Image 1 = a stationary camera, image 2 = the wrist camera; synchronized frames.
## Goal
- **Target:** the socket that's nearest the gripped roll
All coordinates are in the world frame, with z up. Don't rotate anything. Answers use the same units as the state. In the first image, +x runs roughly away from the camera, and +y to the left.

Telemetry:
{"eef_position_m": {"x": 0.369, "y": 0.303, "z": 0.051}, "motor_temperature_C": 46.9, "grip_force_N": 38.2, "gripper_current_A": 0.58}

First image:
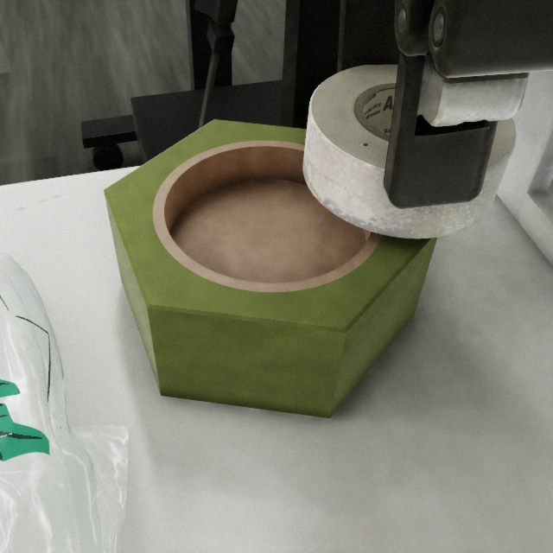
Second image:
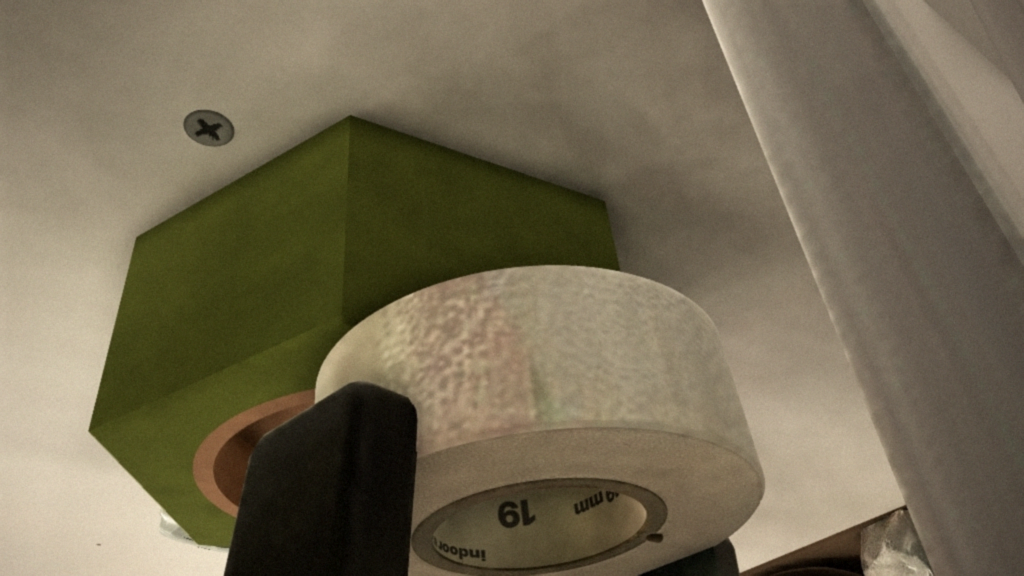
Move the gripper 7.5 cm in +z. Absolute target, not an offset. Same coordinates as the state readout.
{"x": 0.369, "y": 0.303, "z": 0.126}
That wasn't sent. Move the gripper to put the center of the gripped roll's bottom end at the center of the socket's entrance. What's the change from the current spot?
{"x": -0.017, "y": 0.035, "z": -0.003}
